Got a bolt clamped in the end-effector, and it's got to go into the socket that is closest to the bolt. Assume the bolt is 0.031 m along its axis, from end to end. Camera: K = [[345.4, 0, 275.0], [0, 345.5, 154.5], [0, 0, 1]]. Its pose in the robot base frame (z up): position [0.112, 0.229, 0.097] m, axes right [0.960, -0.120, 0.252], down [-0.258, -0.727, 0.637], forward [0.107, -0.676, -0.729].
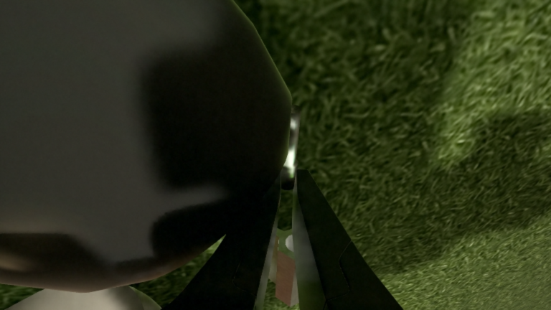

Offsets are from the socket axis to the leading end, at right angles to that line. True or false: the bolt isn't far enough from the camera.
False

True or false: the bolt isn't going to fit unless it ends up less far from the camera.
True

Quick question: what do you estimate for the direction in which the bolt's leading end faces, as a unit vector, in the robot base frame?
[-0.16, -0.99, -0.02]

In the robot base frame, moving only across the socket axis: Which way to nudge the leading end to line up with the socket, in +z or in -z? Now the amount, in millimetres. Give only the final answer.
4.6 mm +z

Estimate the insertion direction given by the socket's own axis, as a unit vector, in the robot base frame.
[-0.15, -0.99, 0.00]

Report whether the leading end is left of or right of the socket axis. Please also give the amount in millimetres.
5.3 mm left

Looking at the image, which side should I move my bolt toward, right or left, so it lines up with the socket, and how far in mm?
Right, 5.3 mm

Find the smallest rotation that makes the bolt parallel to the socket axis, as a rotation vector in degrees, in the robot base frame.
[-1, 0, 0]

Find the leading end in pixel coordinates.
(287, 183)

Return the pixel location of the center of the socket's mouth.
(296, 242)

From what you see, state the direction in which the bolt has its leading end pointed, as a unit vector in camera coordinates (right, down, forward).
[-0.04, 0.75, 0.67]

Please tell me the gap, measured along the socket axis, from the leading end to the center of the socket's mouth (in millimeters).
29.3

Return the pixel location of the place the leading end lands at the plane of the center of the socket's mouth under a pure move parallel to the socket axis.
(283, 235)
